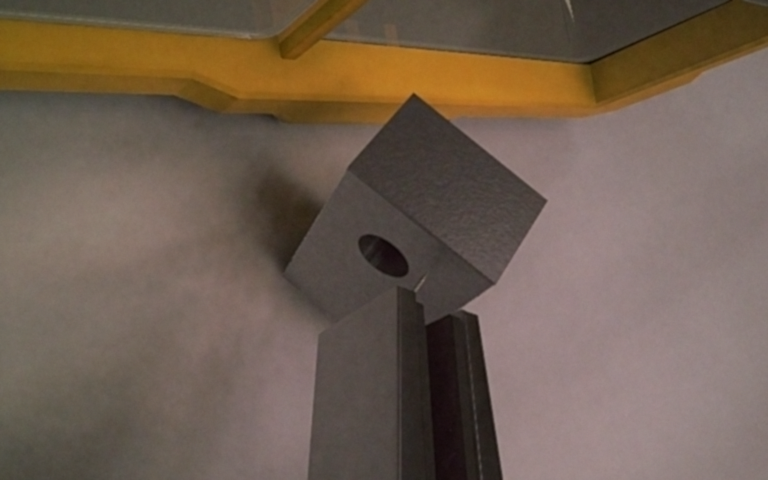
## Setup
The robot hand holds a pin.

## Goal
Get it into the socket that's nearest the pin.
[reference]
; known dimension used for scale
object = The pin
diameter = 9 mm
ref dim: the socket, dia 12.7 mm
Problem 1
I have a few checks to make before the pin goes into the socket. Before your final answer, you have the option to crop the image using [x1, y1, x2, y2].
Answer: [290, 130, 580, 420]
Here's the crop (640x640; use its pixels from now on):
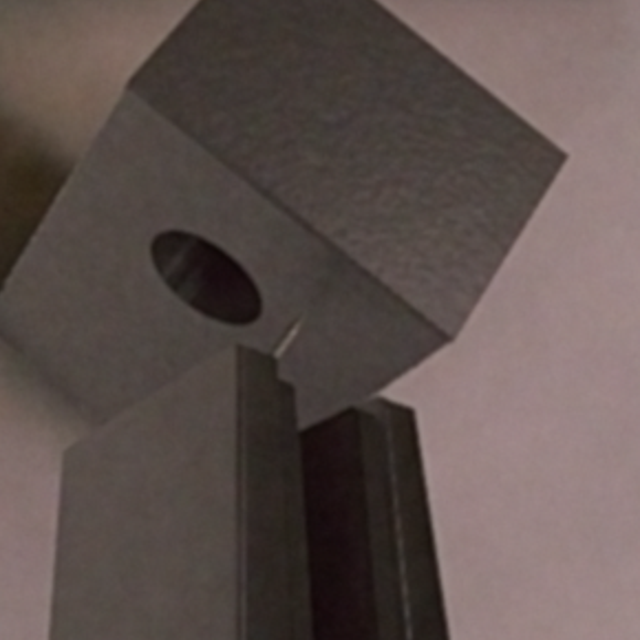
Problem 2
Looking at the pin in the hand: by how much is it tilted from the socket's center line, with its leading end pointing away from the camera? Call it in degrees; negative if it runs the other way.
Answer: -4
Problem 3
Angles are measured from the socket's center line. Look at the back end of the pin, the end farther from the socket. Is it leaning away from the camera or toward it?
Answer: Away
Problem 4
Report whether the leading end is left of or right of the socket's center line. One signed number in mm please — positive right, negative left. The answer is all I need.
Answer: 9.4
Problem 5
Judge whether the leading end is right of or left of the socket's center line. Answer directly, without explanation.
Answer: Right
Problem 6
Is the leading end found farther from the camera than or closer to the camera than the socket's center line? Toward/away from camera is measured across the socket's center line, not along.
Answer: Closer
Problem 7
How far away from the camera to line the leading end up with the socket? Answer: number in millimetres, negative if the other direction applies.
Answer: 6.8
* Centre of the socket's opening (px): (205, 278)
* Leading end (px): (306, 311)
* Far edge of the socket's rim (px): (188, 305)
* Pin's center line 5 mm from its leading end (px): (276, 351)
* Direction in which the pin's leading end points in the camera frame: [0.55, -0.70, 0.45]
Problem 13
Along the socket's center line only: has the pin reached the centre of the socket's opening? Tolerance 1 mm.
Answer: Yes
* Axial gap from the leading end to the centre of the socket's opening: 0.4 mm
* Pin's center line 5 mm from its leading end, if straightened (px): (278, 350)
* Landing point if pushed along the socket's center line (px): (308, 308)
